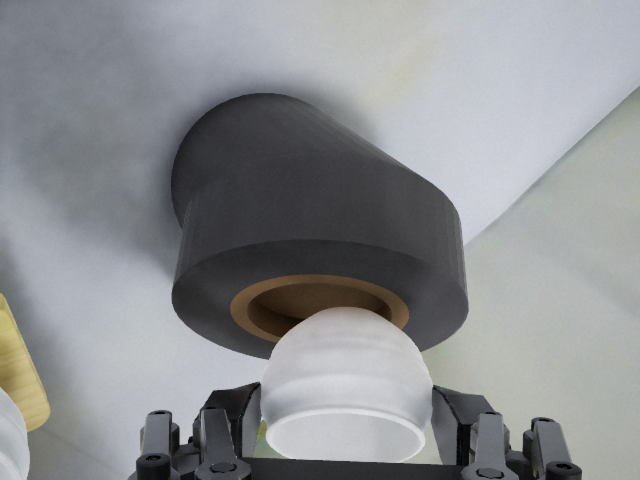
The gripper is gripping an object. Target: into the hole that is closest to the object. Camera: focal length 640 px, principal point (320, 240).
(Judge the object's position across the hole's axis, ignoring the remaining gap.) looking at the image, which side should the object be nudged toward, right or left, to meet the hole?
left

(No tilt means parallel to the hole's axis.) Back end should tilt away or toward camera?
away

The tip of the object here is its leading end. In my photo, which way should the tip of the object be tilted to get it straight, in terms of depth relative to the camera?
Toward the camera

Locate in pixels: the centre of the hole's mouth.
(319, 316)

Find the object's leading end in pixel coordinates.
(346, 327)

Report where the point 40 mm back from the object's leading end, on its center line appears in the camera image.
(345, 429)

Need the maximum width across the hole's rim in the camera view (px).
145 px

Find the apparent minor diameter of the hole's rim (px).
60 px

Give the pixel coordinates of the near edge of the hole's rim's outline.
(318, 282)

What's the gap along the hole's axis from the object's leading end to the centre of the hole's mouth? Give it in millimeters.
5 mm

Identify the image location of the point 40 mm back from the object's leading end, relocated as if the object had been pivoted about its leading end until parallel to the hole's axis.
(345, 433)

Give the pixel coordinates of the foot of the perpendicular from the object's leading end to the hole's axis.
(318, 327)

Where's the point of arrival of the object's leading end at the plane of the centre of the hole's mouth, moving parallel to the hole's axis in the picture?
(347, 316)
